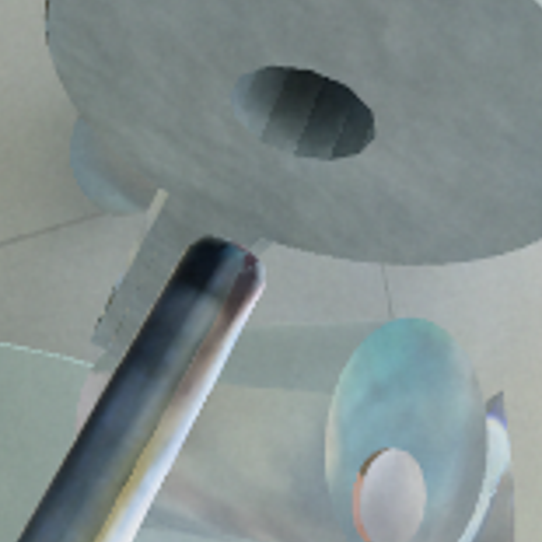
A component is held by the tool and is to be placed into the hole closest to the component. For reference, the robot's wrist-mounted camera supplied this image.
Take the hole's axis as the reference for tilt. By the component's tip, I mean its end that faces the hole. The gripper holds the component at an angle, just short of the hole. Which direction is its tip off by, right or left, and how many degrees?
Right, 6 degrees

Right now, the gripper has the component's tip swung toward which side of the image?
Right

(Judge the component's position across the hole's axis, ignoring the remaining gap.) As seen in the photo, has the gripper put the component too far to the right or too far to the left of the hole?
It has put it too far to the left.

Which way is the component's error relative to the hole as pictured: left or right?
Left

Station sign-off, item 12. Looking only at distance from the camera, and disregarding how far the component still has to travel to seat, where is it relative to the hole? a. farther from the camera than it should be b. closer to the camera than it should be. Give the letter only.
a

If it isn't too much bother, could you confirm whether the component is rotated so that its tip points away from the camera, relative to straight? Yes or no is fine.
No

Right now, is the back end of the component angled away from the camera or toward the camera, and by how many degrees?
Away from the camera, 16 degrees
